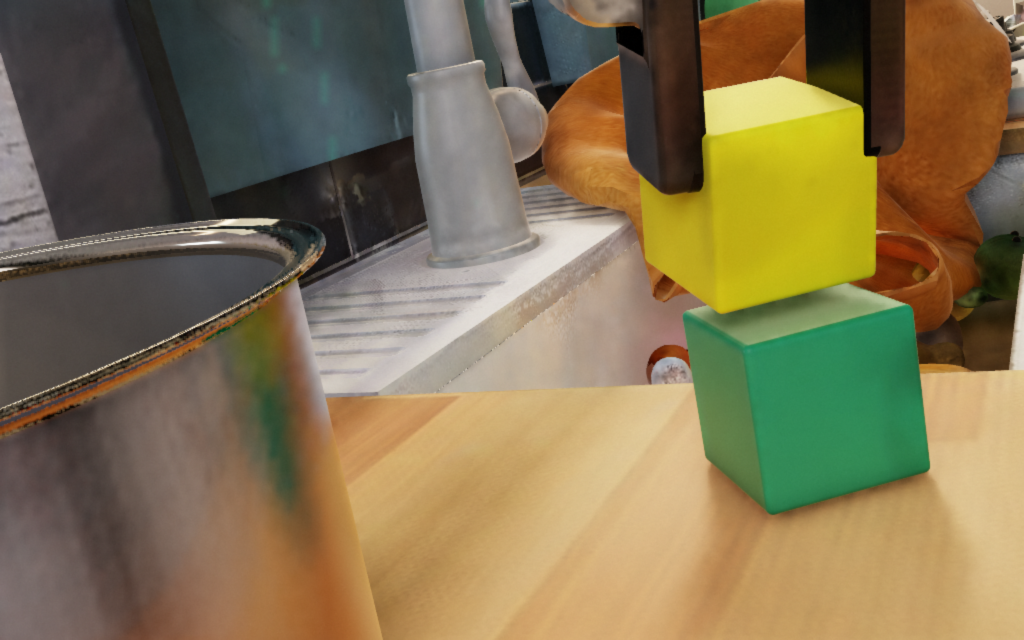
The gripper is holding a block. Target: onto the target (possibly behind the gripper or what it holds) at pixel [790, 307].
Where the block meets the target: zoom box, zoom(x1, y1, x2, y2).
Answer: zoom(464, 0, 1024, 560)
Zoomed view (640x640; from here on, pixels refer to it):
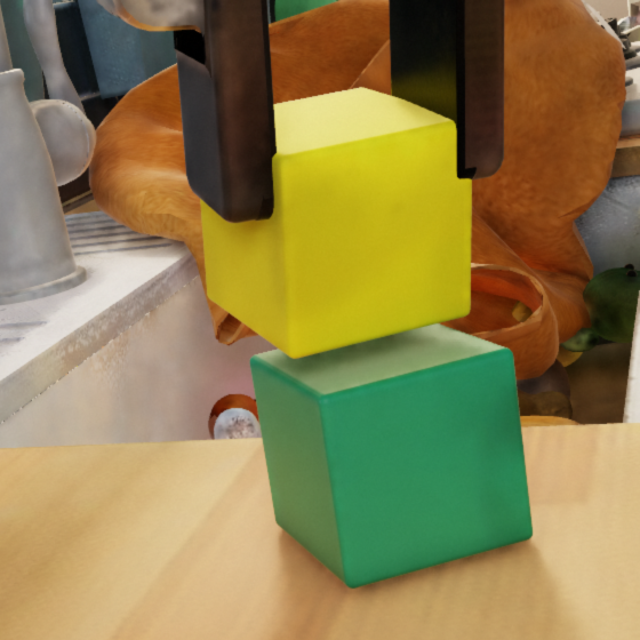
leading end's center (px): (332, 308)
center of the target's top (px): (372, 351)
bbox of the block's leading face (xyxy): [205, 261, 473, 362]
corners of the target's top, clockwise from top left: (247, 355), (416, 313), (514, 347), (320, 397)
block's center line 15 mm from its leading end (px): (329, 213)
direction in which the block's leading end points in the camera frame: [0.12, 0.91, 0.40]
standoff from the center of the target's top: 6.1 mm
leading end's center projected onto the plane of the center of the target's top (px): (338, 346)
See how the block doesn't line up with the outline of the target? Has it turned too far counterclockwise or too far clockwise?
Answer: counterclockwise
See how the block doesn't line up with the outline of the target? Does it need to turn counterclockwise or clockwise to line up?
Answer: clockwise
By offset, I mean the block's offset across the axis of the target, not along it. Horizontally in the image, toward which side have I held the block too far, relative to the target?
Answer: The left.
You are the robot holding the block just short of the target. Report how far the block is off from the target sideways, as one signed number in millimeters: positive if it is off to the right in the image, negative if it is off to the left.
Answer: -4.8 mm
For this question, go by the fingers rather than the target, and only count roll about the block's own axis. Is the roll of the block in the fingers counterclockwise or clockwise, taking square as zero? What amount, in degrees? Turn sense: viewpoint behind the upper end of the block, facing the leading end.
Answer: 7.8° counterclockwise
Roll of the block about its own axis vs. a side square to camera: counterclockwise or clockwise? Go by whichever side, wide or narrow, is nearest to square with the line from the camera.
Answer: counterclockwise
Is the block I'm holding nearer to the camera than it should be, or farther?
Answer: It's farther than it should be.
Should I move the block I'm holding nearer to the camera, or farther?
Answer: I should move it nearer.
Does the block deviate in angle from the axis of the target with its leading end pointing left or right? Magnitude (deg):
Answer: 6.0° left
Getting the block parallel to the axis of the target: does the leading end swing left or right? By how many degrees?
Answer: 6.0° right
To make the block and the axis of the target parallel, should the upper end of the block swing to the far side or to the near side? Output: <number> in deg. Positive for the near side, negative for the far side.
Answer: -8.1
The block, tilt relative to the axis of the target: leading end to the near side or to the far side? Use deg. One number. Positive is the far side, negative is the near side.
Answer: 8.1
